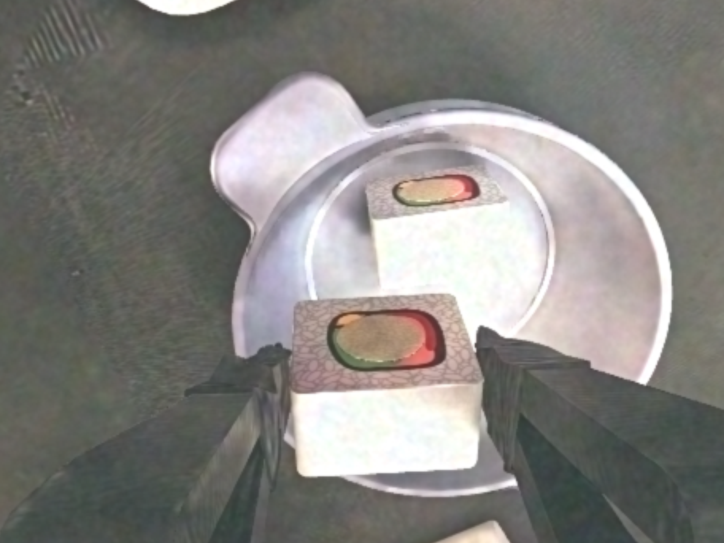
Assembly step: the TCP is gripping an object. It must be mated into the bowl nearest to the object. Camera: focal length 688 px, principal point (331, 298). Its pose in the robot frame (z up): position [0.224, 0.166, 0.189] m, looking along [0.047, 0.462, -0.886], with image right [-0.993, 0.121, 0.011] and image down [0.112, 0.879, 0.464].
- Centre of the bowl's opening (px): (452, 333)
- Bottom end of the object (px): (366, 331)
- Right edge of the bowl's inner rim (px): (666, 288)
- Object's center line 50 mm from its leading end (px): (385, 457)
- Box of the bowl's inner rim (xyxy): [245, 125, 661, 490]
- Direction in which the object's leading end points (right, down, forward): [-0.03, -0.48, 0.88]
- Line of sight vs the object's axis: 32°
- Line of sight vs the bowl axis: 32°
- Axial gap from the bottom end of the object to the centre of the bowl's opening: 2 mm
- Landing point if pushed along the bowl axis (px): (366, 328)
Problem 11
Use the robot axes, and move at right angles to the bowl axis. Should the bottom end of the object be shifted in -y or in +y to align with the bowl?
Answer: +y
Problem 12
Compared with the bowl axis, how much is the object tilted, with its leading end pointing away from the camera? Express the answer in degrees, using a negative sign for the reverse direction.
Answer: -1
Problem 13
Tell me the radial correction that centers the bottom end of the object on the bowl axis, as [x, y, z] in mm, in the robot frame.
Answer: [-23.3, 4.8, 0.0]
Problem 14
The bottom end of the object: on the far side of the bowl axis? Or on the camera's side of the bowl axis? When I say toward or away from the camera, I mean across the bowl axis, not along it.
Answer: Camera's side
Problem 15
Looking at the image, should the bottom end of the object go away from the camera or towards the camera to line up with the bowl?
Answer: Away
